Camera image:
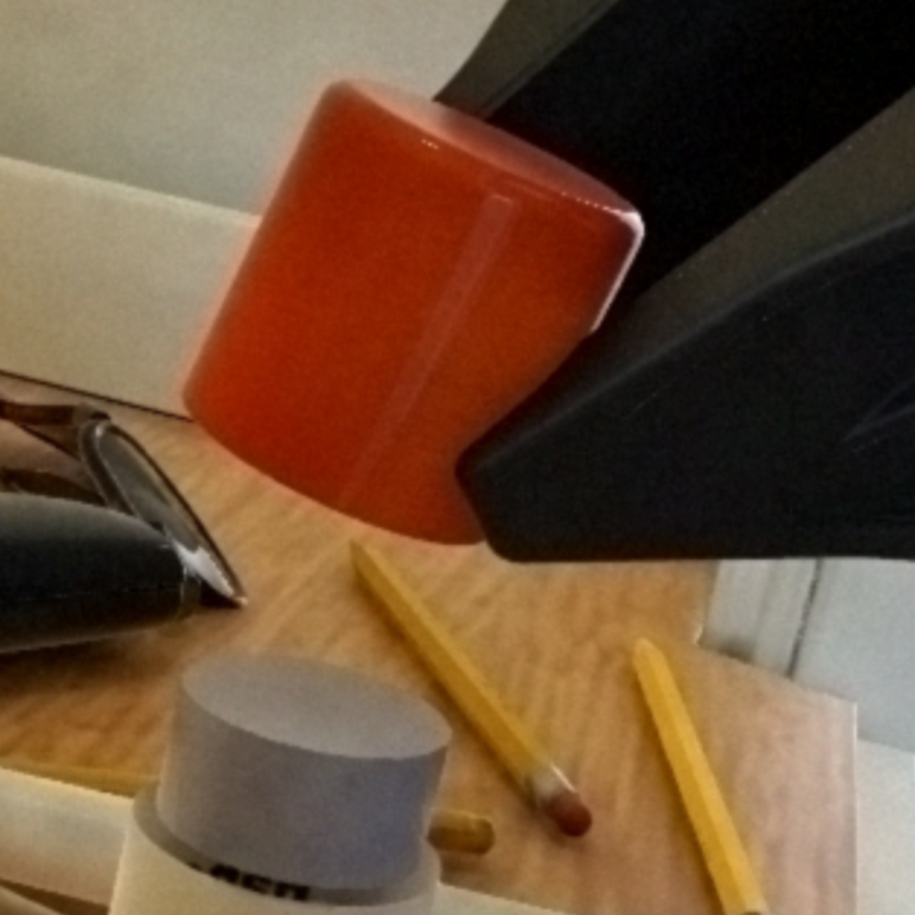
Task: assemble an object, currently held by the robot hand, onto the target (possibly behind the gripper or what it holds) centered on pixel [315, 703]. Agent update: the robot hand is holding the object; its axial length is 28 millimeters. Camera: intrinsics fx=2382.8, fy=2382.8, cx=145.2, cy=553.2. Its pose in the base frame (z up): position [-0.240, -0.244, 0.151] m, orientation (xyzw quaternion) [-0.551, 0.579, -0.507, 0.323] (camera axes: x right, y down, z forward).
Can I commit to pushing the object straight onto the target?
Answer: Not yet. Swing the object's tail end 12.9° left, pivoting on its lower end. Shift the object 3 mm right and 4 mm to the near side. Then guide it straight on.
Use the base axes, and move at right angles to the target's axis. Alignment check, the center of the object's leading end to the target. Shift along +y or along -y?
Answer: -y
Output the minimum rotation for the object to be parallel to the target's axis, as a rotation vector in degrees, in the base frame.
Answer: [-12, 6, 0]
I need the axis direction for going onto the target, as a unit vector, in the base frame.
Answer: [0.00, 0.00, -1.00]
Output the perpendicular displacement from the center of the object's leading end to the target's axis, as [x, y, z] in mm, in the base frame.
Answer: [-4.3, -1.3, 0.0]
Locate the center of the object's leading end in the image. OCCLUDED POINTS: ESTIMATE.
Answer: x=335, y=462
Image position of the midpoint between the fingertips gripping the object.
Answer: x=364, y=421
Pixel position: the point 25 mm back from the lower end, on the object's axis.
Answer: x=473, y=172
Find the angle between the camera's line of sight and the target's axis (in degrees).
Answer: 71.2°
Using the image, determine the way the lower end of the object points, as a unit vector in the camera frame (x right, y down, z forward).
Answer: [-0.39, 0.86, 0.31]
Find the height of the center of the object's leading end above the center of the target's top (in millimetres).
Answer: 19 mm
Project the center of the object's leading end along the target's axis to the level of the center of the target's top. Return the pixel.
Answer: x=287, y=682
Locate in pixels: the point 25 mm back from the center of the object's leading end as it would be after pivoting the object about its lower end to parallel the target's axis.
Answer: x=403, y=148
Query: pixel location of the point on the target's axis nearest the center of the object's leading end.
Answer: x=365, y=479
